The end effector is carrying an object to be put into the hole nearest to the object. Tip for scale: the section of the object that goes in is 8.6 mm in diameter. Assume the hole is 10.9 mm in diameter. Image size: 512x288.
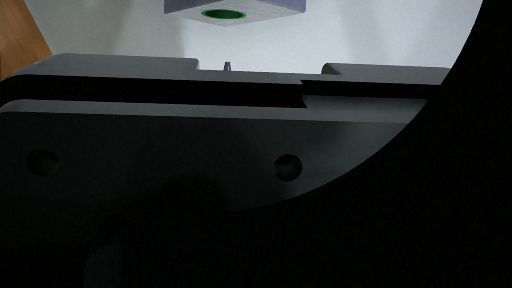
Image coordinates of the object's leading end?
(227, 61)
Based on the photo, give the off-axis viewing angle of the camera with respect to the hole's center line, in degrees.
77.8°
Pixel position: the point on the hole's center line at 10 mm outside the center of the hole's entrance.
(222, 49)
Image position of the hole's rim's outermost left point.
(204, 13)
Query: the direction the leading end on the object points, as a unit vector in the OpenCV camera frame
[0.03, -1.00, -0.07]
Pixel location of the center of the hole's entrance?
(223, 14)
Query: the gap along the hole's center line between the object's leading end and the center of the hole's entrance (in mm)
14 mm
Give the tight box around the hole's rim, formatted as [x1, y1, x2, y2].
[204, 10, 242, 18]
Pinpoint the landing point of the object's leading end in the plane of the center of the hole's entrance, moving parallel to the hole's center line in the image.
(229, 13)
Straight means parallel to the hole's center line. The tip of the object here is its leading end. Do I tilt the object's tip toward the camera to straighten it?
No.
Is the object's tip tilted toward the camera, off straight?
Yes.
